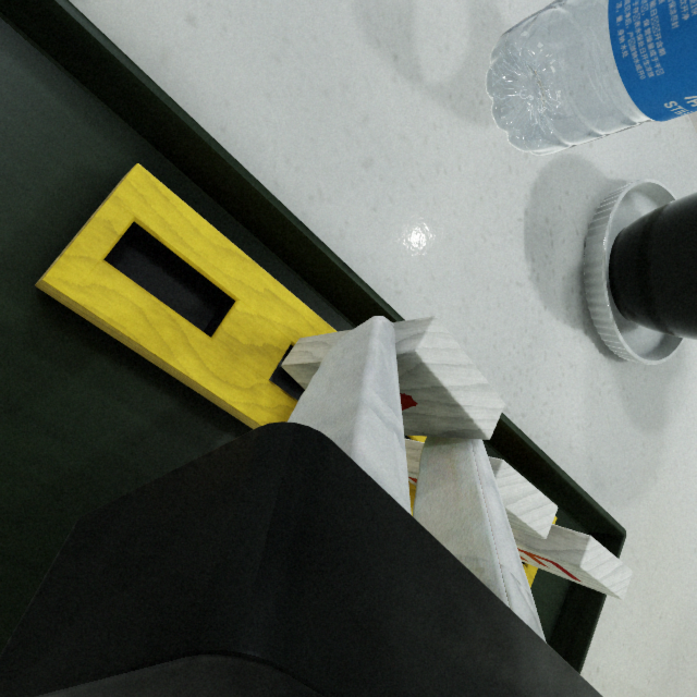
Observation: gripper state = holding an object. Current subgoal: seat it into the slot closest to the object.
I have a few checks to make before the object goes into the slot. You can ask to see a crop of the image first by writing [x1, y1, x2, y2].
[170, 240, 480, 550]
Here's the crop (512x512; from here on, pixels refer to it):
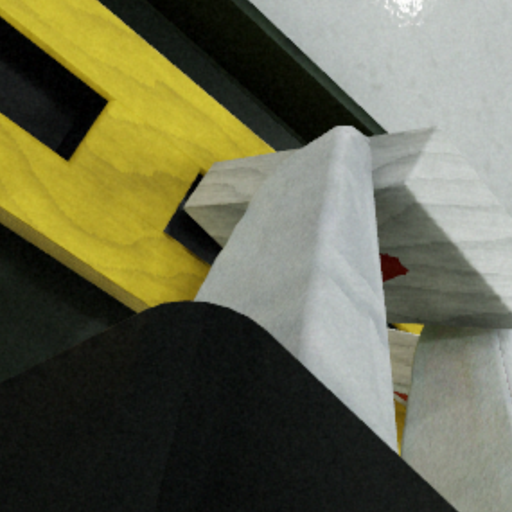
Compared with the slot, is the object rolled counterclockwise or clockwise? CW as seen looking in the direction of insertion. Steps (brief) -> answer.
Across its leading end, its midline runs from (239, 266) to (270, 217)
Matched to the slot, that would run from (242, 268) to (267, 215)
So it's rolled about 7° clockwise
=> Clockwise
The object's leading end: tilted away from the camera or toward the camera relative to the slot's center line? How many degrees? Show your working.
If it were straight, the object would be seen about 33° from end-on
It's seen about 37° from end-on
Its back end leans 37 - 33 = 4° away from the camera, so its leading end points toward the camera
=> Toward, 4 degrees
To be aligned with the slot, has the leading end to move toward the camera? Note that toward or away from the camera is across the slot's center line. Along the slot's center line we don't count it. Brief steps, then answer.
Leading end at (255, 241), slot at (249, 250)
Gap along the axis ≈ 5.4 mm
Pushed straight in, it lands at (240, 240)
Its miss has a component of 10.1 px toward the camera
Scale that way ≈ 4.29 px/mm
Offset = 10.1 / 4.29 = 2.4 mm
=> No
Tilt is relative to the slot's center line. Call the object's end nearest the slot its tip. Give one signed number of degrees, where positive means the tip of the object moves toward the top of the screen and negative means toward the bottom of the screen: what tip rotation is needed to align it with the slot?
6
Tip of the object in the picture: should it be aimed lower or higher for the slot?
higher
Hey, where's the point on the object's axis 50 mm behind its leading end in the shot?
(455, 232)
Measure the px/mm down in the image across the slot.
5.0
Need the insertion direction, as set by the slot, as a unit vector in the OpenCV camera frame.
[-0.57, -0.01, 0.82]
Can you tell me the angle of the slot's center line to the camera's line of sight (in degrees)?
32 degrees
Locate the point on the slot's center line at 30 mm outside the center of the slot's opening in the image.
(341, 263)
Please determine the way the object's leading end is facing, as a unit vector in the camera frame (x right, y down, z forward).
[-0.64, 0.08, 0.77]
